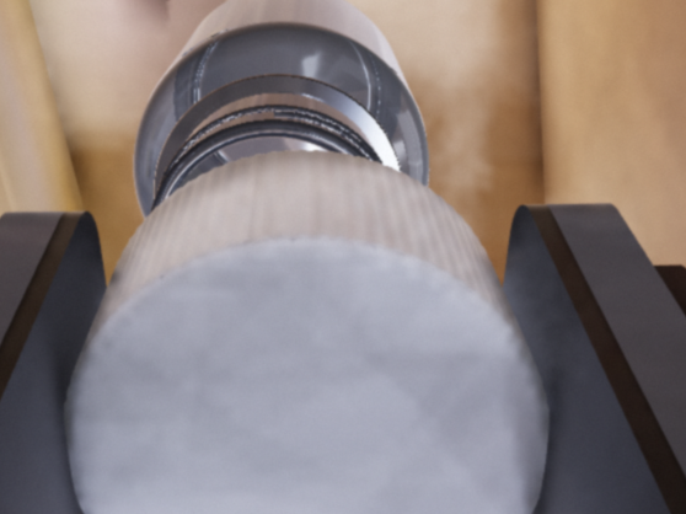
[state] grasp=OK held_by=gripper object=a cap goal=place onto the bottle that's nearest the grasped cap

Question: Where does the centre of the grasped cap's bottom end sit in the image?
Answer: (301, 338)
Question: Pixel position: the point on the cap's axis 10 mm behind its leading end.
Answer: (302, 398)
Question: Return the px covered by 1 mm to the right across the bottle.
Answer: 7.8
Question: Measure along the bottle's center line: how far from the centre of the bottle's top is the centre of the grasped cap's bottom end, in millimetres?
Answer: 32 mm
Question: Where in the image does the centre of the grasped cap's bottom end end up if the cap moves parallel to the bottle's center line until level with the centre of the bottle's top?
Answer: (302, 214)
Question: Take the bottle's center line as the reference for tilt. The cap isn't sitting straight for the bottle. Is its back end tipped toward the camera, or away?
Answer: Away
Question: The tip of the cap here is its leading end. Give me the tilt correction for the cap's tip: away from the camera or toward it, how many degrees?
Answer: Away from the camera, 1.5°
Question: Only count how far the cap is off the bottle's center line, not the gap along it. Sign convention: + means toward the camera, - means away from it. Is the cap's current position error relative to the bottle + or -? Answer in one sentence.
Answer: The error is +.
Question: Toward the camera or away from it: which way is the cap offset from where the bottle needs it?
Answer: Toward
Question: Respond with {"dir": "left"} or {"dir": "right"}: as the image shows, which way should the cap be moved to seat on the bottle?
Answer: {"dir": "left"}
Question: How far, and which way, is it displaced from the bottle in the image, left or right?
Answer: 4 mm right
